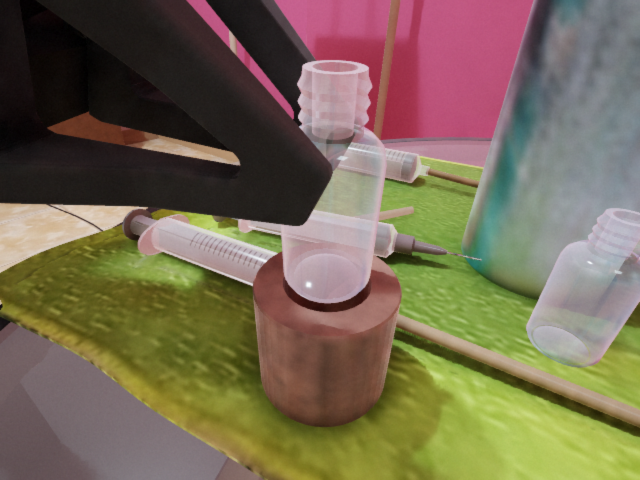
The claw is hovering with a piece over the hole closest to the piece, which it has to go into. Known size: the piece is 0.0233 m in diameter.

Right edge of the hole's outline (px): (371,283)
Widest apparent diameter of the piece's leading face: 82 px
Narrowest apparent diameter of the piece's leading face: 57 px
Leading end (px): (326,274)

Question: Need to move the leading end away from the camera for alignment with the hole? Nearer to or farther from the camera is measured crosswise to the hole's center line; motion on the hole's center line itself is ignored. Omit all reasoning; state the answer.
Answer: No

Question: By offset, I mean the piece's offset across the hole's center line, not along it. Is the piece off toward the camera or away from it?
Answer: away
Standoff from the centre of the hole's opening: 0.16 cm

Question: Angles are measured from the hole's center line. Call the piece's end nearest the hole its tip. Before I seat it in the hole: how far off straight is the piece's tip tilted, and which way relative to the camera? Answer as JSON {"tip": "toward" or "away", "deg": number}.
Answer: {"tip": "away", "deg": 6}
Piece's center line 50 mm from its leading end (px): (334,78)
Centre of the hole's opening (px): (327,281)
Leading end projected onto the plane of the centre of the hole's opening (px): (326,279)
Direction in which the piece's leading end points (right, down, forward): [-0.02, 0.79, 0.62]

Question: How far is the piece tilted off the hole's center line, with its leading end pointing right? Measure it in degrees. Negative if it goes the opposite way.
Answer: 0
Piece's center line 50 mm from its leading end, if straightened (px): (336,73)
